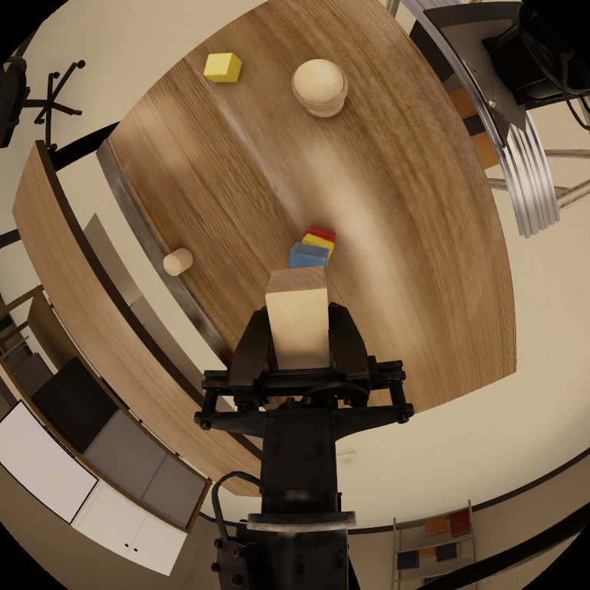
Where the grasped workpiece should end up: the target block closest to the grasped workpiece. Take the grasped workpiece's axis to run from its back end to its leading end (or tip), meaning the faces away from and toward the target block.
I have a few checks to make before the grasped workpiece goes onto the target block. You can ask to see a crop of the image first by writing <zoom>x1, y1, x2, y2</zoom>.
<zoom>240, 170, 430, 360</zoom>
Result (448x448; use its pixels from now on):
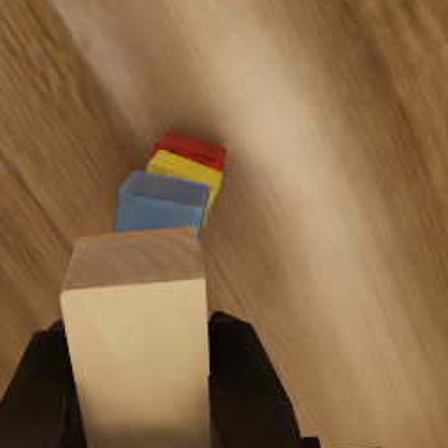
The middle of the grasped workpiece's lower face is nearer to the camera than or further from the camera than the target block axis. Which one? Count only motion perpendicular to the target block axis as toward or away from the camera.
nearer
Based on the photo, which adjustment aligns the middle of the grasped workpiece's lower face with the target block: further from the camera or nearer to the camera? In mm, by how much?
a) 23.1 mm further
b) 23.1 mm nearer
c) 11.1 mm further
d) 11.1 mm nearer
c
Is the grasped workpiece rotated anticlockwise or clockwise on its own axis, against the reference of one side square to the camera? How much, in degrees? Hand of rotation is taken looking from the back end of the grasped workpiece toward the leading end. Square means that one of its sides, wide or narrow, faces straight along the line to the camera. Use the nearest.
7° anticlockwise
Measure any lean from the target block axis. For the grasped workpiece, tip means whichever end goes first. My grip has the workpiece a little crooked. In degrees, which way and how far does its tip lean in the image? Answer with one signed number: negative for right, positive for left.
8°
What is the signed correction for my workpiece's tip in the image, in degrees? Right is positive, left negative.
8°
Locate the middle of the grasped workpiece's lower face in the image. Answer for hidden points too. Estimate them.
[146, 338]
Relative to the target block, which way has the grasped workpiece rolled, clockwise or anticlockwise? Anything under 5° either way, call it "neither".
anticlockwise
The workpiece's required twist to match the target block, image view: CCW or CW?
CW
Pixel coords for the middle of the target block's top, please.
[148, 278]
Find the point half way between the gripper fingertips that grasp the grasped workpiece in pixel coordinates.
[146, 350]
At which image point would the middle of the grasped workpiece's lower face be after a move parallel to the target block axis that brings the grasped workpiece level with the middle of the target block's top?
[172, 256]
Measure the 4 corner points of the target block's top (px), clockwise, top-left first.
[117, 189], [207, 207], [175, 359], [96, 341]
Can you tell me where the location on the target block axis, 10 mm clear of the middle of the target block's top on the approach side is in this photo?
[143, 290]
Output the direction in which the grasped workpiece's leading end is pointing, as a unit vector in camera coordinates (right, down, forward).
[0.05, -0.45, 0.89]
